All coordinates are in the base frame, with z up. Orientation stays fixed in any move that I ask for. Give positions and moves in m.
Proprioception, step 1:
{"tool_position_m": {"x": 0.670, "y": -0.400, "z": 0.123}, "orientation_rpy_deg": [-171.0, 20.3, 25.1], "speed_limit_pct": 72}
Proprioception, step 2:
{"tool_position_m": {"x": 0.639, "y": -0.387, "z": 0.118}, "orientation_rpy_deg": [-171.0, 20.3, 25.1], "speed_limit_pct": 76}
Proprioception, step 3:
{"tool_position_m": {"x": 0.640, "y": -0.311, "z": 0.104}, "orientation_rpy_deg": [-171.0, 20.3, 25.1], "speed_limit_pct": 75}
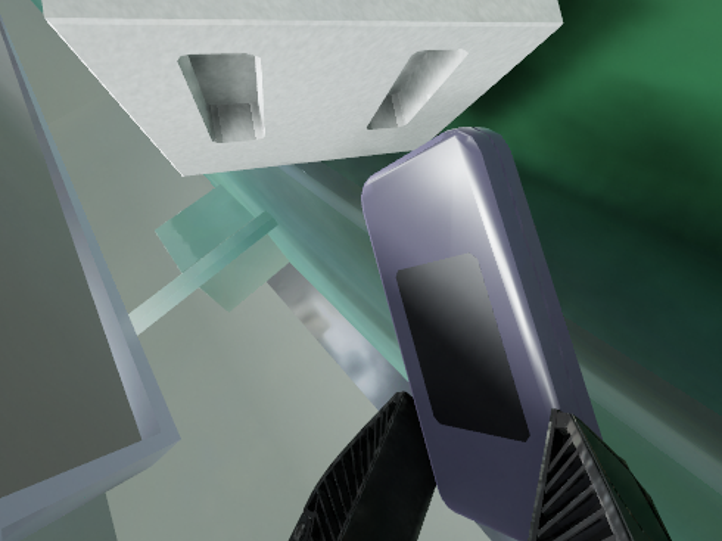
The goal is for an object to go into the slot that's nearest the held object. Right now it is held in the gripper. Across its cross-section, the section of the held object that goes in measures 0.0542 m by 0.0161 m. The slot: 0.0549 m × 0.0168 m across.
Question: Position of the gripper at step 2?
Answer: {"x": 0.639, "y": -0.387, "z": 0.118}
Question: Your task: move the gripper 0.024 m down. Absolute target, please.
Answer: {"x": 0.640, "y": -0.311, "z": 0.080}
